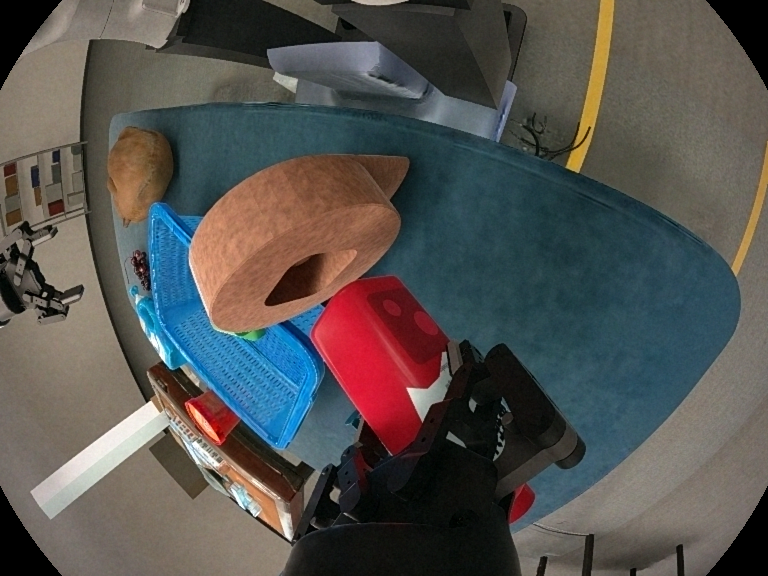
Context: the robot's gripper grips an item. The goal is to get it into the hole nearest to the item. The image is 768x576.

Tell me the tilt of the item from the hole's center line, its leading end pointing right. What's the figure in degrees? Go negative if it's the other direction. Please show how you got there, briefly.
Leading end at (352, 305)
50 mm back along its center line: (396, 363)
If it were straight, that would be at (391, 367)
The difference has a component of 5.4 px right
At about 1.53 px/mm, that's 5.4 / 1.53 = 3.5 mm
Its back end leans asin(3.5 / 50) = 4° that way, so its leading end points left
=> -4

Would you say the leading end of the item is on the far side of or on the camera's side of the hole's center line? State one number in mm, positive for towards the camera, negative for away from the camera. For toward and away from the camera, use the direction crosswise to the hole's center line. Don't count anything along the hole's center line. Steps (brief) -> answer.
Leading end at (352, 305), hole at (310, 278)
Gap along the axis ≈ 30.7 mm
Pushed straight in, it lands at (330, 268)
Its miss has a component of 1.4 px away from the camera
Scale that way ≈ 0.47 px/mm
Offset = 1.4 / 0.47 = 3.0 mm
=> -3.0

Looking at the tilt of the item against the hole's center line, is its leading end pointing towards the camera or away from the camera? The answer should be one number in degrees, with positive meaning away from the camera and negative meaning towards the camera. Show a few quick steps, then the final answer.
If it were straight, the item would be seen about 79° from end-on
It's seen about 68° from end-on
Its back end leans 79 - 68 = 11° towards the camera, so its leading end points away from the camera
=> 11

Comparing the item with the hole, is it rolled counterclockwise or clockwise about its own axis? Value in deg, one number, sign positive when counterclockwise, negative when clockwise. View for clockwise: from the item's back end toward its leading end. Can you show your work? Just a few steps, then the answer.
Across its leading end, its midline runs from (333, 330) to (374, 275)
Matched to the hole, that would run from (334, 330) to (374, 275)
So it's rolled about 0°
=> 0
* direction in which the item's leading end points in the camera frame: [-0.59, -0.73, 0.35]
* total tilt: 12 degrees
